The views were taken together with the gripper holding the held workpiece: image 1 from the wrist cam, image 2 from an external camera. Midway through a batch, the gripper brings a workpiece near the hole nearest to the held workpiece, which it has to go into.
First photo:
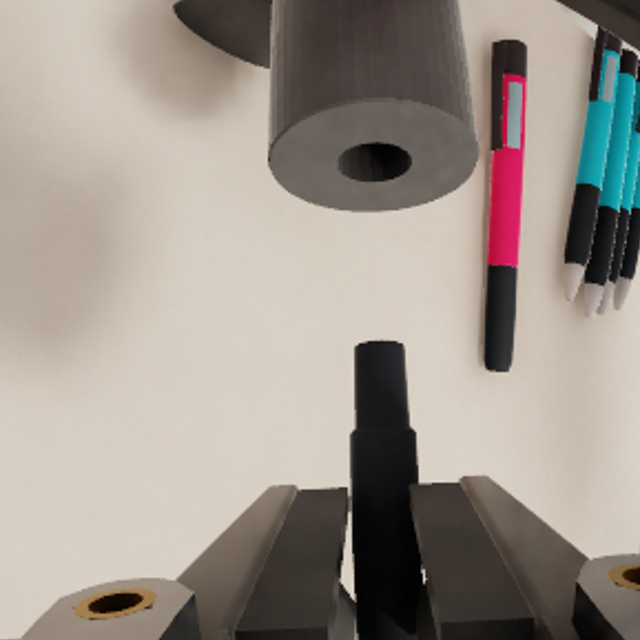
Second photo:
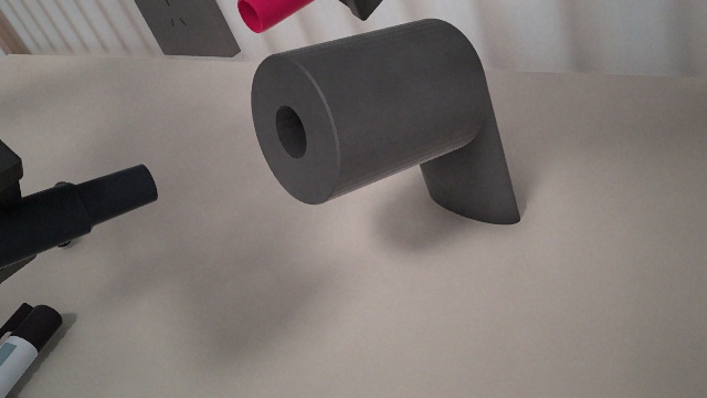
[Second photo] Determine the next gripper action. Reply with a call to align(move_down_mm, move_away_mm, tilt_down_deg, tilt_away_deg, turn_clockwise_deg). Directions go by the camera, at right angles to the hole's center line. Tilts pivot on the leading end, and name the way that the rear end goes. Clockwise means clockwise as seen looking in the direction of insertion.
align(-0.9, -0.2, -2, 1, 0)
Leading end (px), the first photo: (379, 347)
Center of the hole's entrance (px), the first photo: (374, 163)
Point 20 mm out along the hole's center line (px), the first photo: (379, 263)
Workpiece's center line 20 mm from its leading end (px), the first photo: (384, 472)
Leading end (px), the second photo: (148, 182)
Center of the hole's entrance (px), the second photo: (290, 132)
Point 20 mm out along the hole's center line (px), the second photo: (212, 157)
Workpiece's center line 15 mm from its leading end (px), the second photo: (73, 209)
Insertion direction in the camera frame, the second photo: [0.78, -0.32, 0.54]
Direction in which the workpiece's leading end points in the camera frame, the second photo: [0.76, -0.36, 0.55]
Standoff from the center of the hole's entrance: 35 mm
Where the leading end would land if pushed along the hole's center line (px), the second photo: (291, 136)
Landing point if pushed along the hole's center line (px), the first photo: (370, 165)
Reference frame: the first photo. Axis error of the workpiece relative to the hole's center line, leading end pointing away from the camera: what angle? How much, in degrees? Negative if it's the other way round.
-2
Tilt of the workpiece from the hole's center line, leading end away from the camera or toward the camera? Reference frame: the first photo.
Toward
